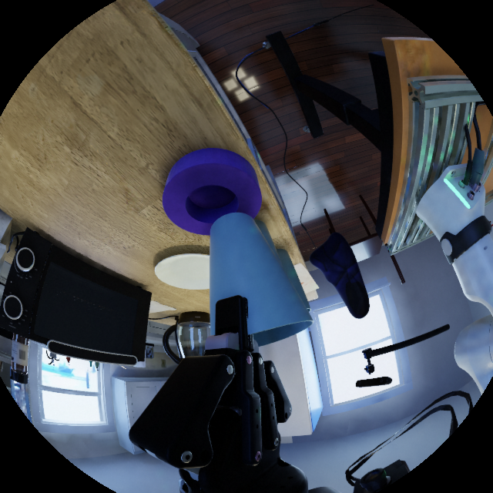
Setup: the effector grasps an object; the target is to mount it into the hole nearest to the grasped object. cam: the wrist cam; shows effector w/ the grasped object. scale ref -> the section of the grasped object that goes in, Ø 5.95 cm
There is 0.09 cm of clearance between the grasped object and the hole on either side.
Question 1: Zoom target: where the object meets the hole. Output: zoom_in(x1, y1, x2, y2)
zoom_in(120, 130, 370, 380)
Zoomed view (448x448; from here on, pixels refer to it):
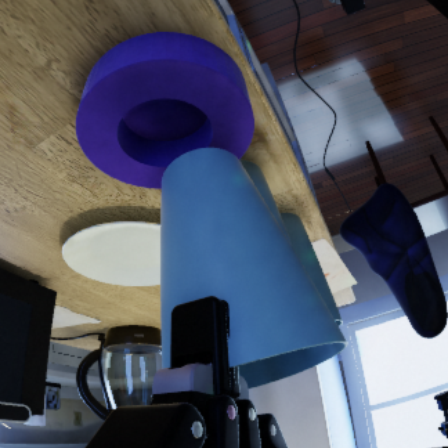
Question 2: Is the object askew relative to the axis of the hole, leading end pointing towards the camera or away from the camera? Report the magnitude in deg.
5° away
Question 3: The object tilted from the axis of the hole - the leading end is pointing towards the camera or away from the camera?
away
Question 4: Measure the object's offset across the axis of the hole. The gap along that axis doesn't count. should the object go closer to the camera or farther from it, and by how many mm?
closer to the camera, 18.6 mm
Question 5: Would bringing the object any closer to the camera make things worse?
No
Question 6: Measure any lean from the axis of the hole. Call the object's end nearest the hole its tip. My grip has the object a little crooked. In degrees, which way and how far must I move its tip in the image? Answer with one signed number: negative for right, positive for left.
-7°
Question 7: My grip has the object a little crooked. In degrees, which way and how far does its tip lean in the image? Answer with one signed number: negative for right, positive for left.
7°
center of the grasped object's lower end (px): (202, 176)
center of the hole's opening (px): (164, 136)
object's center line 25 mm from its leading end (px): (210, 206)
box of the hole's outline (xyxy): [117, 98, 212, 166]
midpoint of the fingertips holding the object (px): (202, 305)
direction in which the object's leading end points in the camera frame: [-0.24, -0.77, 0.59]
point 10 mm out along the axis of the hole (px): (164, 147)
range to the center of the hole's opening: 22.1 cm
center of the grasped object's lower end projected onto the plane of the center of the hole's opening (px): (200, 153)
